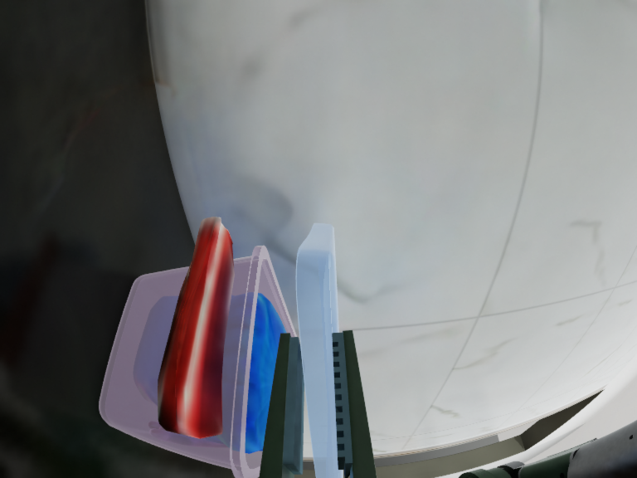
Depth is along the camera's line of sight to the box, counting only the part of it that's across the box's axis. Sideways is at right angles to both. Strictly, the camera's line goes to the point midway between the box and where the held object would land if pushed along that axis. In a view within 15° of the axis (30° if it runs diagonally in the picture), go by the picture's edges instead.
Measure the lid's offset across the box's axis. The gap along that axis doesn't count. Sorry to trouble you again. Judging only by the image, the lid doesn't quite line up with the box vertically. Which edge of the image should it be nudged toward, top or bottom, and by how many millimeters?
Bottom, 4.2 mm
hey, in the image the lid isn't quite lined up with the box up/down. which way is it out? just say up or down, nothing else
up
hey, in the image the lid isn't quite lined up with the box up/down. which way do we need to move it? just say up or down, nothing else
down
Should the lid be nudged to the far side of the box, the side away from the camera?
Yes
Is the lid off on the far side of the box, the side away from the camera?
No
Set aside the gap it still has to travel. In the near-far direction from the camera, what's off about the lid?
It's too near the camera.
